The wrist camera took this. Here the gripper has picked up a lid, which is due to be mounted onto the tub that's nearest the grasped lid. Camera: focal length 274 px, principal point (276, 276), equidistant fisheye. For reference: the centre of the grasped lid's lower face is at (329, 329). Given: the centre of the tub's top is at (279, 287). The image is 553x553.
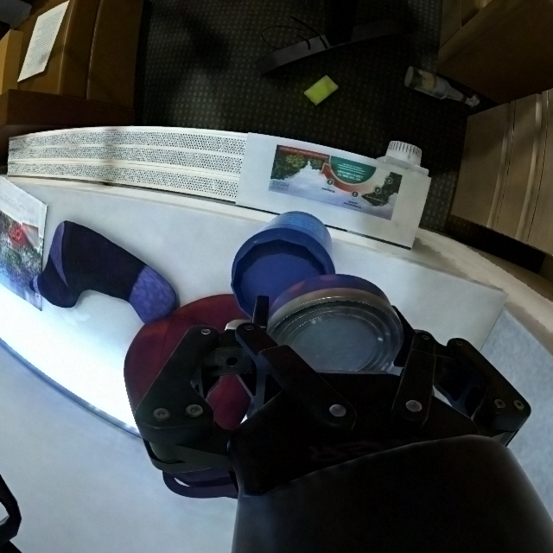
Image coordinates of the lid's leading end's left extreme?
(264, 324)
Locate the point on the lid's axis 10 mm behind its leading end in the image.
(331, 342)
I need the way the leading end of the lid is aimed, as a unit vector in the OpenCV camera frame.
[0.05, -0.53, 0.85]
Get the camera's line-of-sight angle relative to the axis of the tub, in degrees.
25 degrees
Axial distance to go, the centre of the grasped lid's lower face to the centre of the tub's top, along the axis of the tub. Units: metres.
0.0284 m
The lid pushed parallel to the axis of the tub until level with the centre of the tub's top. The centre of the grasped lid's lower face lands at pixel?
(329, 306)
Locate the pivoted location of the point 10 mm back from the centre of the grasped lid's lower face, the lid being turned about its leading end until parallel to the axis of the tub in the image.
(330, 339)
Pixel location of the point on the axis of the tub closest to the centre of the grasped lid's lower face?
(271, 307)
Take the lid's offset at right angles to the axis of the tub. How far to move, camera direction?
8.0 mm toward the camera.
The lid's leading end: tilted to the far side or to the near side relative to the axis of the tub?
near side
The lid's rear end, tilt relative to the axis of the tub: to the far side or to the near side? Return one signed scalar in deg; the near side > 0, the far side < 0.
-11
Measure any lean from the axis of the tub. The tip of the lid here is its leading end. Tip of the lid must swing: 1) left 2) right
2
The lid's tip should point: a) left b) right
b
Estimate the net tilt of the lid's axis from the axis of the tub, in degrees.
13 degrees
